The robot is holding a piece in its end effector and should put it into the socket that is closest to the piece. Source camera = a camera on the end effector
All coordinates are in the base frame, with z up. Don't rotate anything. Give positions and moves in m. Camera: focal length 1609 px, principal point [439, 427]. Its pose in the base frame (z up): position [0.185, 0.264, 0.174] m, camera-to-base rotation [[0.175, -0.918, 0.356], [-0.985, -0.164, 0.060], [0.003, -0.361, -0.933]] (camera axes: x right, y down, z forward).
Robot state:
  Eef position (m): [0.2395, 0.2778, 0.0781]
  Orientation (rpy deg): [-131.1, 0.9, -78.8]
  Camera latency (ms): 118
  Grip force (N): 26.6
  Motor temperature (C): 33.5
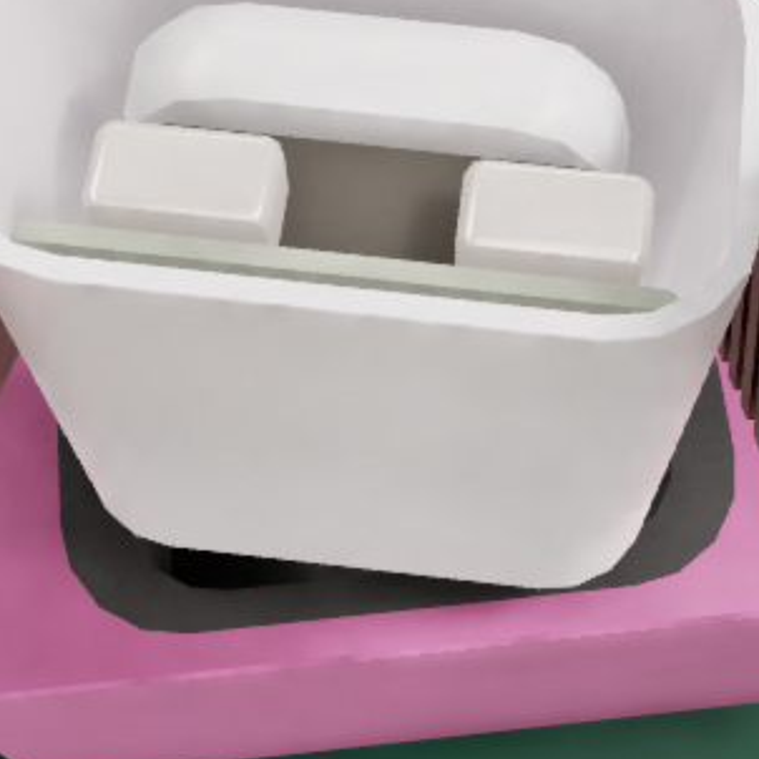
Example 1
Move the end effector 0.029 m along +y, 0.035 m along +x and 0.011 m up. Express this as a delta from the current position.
[0.0350, 0.0290, 0.0110]
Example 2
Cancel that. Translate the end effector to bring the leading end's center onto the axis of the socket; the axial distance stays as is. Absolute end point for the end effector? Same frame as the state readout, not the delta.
[0.2431, 0.2775, 0.0781]
